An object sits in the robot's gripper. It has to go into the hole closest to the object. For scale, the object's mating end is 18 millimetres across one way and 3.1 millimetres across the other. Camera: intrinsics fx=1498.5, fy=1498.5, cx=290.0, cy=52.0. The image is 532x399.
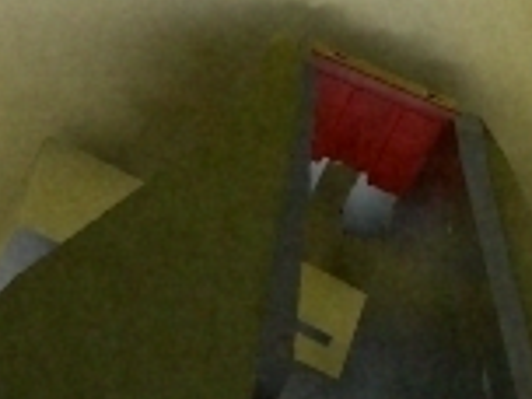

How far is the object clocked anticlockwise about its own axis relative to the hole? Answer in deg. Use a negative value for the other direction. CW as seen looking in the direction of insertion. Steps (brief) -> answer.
Across its leading end, its midline runs from x=262, y=198 to x=372, y=244
Matched to the hole, that would run from x=262, y=199 to x=372, y=243
So it's rolled about 2° clockwise
=> -2
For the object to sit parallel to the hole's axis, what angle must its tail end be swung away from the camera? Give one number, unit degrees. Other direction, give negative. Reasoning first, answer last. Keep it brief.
If it were straight, the object would be seen about 73° from end-on
It's seen about 72° from end-on
Its tail end leans 73 - 72 = 1° nearer to the camera, so its leading end points further from the camera
=> +1
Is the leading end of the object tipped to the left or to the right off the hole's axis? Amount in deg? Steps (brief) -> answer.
Leading end at x=317, y=221
10 mm back along its center line: x=353, y=147
If it were straight, that would be at x=360, y=151
The difference has a component of 7.6 px to the left
At about 8.56 px/mm, that's 7.6 / 8.56 = 0.9 mm
Its tail end leans asin(0.9 / 10) = 5° that way, so its leading end points to the right
=> right, 5°
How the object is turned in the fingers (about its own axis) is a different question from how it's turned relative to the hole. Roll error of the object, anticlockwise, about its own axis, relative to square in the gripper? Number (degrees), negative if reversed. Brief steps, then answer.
Across its leading end, its midline runs from x=262, y=198 to x=372, y=244
Square in the fingers, that would run from x=262, y=199 to x=372, y=242
So it's rolled about 3° clockwise
=> -3
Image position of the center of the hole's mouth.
x=266, y=309
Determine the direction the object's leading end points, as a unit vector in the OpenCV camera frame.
[-0.41, 0.89, 0.22]
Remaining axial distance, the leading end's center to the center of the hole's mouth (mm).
12.2 mm
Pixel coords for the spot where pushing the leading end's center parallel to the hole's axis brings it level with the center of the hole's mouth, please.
x=267, y=304
